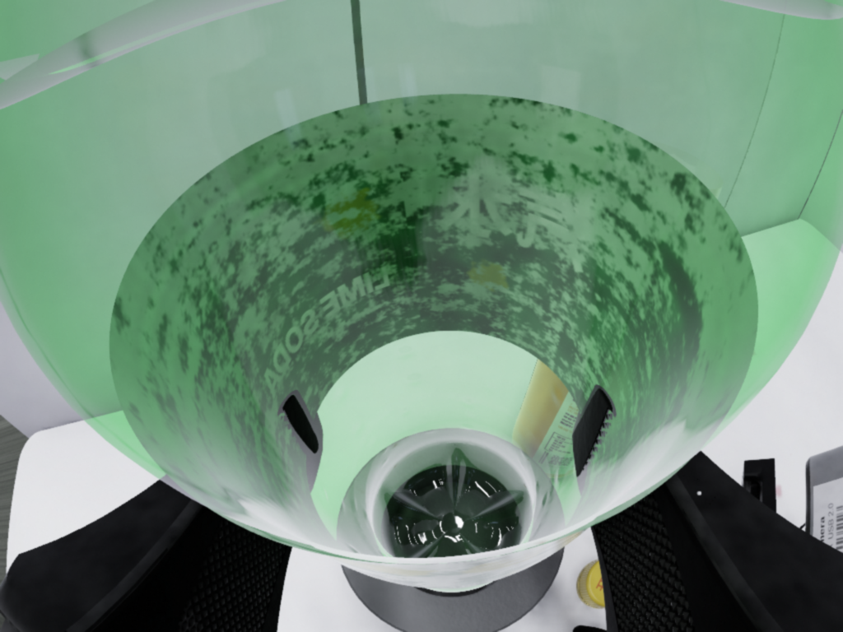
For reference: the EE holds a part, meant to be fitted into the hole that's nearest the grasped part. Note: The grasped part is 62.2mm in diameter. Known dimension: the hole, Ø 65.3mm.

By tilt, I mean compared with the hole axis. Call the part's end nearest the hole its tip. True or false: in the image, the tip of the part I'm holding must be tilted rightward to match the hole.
False
